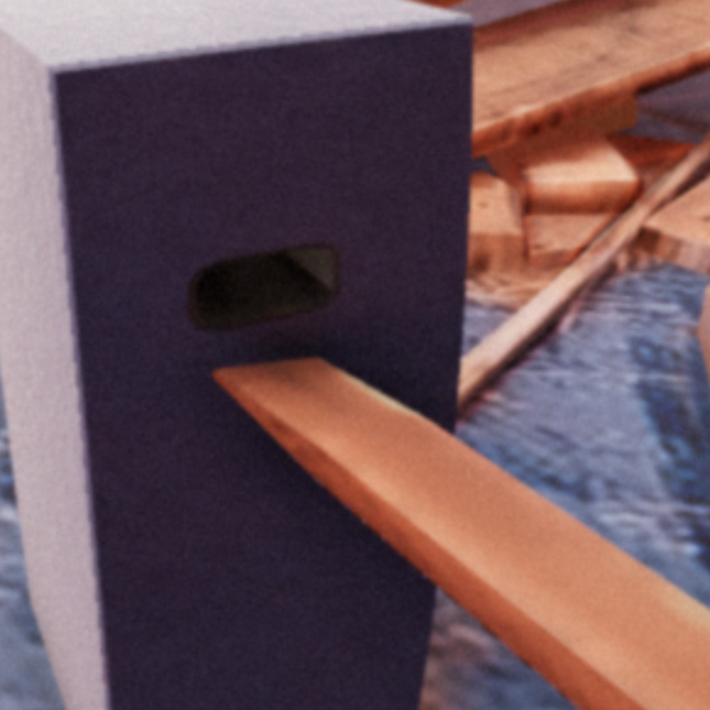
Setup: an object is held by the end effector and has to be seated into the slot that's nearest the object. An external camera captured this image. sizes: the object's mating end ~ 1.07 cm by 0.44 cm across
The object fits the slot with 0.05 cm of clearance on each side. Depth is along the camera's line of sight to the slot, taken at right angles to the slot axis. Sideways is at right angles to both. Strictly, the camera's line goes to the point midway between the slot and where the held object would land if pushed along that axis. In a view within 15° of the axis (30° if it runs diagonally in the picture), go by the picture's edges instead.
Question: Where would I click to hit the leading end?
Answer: (268, 367)
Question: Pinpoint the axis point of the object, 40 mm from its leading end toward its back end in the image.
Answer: (653, 674)
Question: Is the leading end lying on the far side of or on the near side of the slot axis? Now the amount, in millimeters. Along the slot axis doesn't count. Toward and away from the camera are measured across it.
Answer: far side, 4.2 mm
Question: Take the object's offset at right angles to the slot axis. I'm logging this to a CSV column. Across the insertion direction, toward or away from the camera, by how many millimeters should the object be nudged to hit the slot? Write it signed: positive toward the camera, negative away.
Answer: 4.2
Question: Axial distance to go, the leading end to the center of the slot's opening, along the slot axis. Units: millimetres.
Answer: 2.0 mm
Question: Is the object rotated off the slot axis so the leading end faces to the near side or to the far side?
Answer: near side
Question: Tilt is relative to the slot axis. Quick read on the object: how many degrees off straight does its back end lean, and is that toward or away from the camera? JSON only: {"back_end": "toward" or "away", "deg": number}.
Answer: {"back_end": "away", "deg": 8}
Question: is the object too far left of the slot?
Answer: yes
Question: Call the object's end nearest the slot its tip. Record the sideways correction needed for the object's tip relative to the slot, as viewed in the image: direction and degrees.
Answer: Right, 6°
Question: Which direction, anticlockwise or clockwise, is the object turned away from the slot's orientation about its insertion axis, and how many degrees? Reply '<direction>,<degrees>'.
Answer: clockwise,12
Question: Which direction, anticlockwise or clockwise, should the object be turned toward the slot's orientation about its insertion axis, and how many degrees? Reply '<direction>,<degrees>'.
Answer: anticlockwise,12
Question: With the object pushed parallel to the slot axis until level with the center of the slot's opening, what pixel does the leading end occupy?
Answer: (258, 356)
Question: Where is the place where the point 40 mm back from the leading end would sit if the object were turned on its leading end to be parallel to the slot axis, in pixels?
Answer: (570, 699)
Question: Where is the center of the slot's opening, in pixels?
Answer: (266, 287)
